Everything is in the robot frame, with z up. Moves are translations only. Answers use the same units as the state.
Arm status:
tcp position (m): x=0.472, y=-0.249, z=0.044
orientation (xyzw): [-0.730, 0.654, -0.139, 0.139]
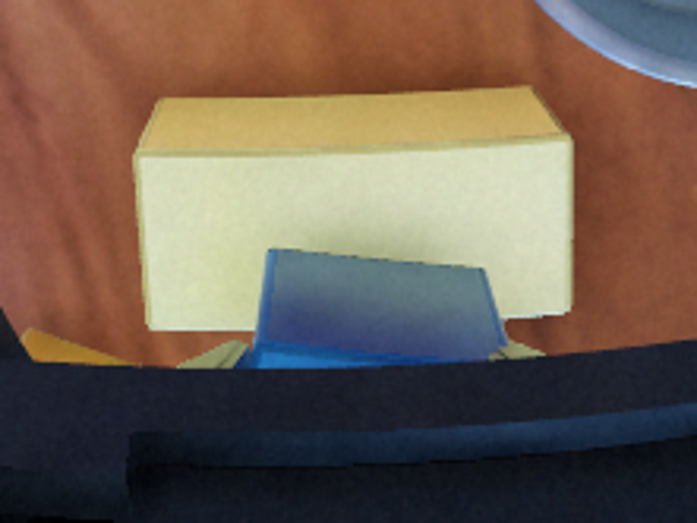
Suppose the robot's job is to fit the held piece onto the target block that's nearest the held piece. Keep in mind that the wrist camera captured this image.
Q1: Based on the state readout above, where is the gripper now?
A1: x=0.472, y=-0.249, z=0.044
